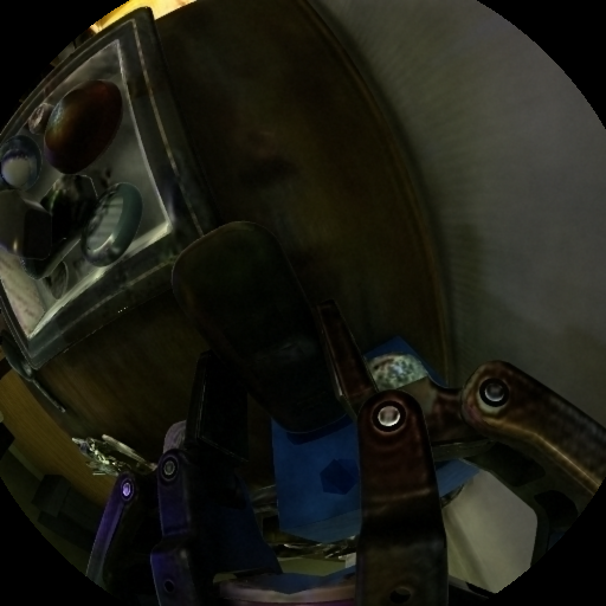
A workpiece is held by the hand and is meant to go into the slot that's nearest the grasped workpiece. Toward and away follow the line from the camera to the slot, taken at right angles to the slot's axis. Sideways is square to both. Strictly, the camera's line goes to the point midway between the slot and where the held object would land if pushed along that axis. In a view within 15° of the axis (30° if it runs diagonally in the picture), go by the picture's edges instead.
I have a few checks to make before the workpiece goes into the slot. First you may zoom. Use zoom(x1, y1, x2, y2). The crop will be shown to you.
zoom(80, 180, 430, 530)
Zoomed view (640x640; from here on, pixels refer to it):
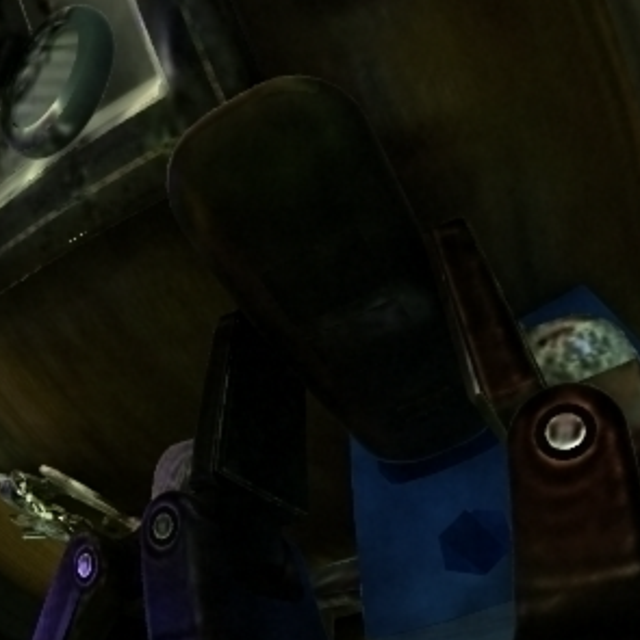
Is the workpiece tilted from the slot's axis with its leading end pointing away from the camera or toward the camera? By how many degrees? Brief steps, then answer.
Leading end at (444, 438)
50 mm back along its center line: (353, 308)
If it were straight, that would be at (342, 299)
The difference has a component of 12.2 px toward the camera
At about 2.3 px/mm, that's 12.2 / 2.3 = 5.3 mm
Its tail end leans asin(5.3 / 50) = 6° that way, so its leading end points away from the camera
So: away, 6 deg
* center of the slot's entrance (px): (445, 440)
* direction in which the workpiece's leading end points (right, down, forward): [0.40, 0.79, 0.46]
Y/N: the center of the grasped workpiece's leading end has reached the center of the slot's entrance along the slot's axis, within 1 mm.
yes
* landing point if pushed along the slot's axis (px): (445, 440)
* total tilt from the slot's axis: 6 deg
